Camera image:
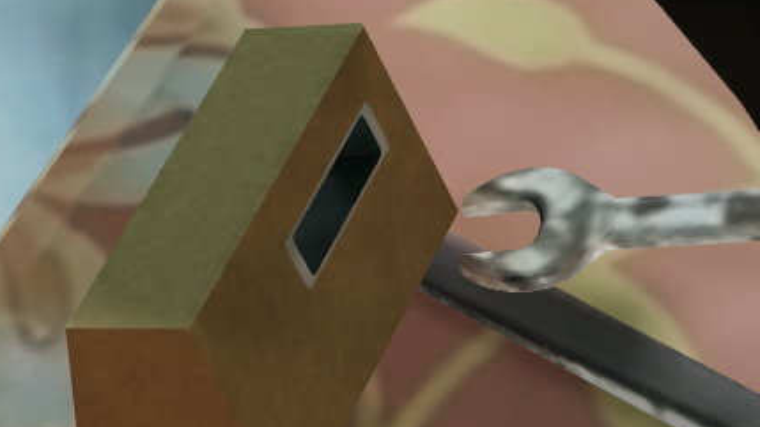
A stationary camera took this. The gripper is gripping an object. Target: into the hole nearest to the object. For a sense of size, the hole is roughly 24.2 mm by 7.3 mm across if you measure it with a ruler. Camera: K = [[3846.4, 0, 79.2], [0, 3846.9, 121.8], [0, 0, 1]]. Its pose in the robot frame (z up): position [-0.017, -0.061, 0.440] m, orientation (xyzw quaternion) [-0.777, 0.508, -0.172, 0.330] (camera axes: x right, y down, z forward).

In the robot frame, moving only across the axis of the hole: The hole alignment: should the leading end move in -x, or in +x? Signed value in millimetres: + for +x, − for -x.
-3.0
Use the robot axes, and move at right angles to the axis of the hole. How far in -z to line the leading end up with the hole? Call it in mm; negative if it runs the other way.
-9.5
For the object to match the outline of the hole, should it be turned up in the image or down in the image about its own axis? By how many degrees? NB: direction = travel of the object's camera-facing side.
Up, 7 degrees
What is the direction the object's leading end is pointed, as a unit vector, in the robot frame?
[-0.24, 0.94, -0.22]
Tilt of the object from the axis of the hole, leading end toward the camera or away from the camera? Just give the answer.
Toward
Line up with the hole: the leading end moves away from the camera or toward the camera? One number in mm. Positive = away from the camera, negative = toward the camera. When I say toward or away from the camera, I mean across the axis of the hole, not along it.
-9.3
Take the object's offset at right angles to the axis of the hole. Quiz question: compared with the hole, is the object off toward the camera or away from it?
Away from it
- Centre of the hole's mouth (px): [338, 194]
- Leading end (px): [459, 233]
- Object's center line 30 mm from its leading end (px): [684, 220]
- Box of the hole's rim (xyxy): [291, 112, 382, 278]
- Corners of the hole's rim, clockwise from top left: [362, 112], [382, 152], [313, 278], [291, 238]
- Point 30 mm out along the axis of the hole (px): [535, 189]
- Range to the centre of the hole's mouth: 51.2 cm
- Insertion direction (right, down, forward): [-0.80, 0.03, 0.60]
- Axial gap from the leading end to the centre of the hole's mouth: 13.0 mm
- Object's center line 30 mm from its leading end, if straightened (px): [661, 230]
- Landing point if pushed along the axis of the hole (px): [376, 235]
